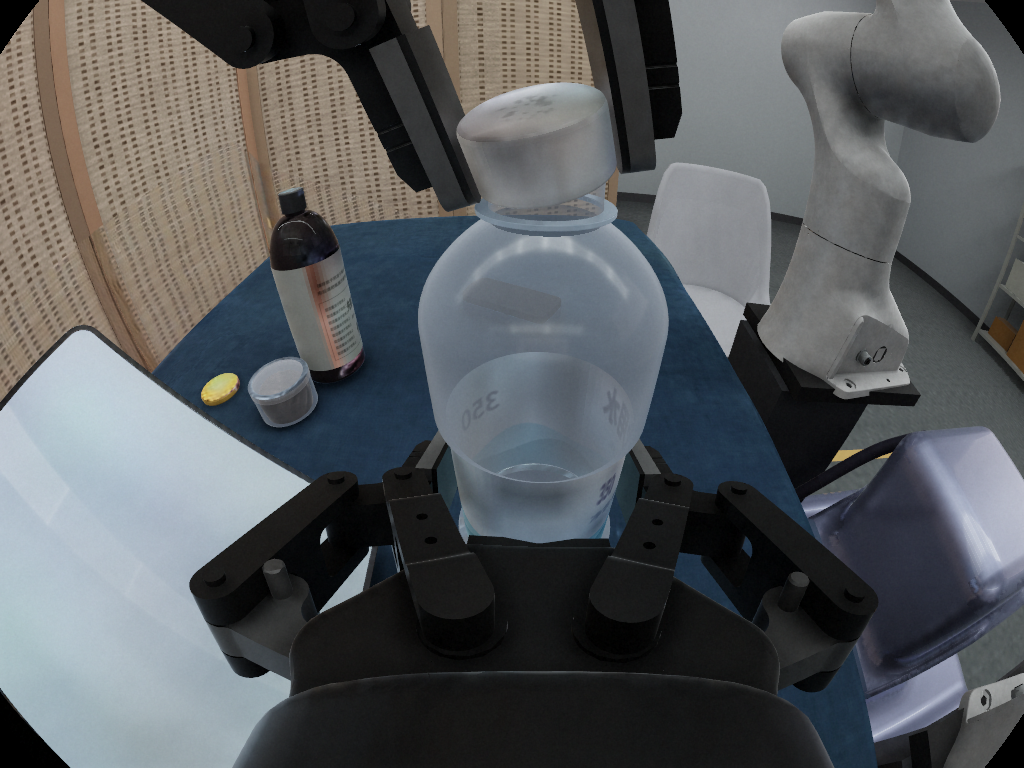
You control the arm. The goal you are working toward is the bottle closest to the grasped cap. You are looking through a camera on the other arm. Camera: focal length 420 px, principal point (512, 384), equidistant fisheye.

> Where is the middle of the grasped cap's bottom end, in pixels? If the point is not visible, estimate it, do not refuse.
(545, 169)

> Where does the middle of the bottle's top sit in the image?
(546, 203)

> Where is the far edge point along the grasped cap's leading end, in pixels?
(541, 141)

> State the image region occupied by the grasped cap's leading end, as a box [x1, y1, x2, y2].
[478, 138, 616, 209]

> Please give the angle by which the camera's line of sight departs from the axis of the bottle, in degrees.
75°

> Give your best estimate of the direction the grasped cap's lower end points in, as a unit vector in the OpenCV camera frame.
[0.26, 0.52, 0.81]

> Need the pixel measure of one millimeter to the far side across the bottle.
1.2

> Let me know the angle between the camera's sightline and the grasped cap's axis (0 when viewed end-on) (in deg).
62°

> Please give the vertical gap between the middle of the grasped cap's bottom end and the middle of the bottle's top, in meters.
0.0078 m

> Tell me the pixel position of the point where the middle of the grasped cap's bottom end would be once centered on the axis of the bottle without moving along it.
(546, 169)

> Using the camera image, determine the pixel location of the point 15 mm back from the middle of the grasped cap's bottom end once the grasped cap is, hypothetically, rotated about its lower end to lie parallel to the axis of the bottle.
(546, 100)

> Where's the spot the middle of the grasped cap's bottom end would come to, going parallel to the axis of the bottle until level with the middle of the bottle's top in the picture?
(545, 203)

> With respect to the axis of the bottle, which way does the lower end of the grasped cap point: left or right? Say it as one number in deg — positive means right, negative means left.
+13

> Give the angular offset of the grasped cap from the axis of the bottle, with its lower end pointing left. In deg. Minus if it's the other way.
-13

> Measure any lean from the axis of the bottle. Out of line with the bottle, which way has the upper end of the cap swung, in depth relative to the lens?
Toward the lens
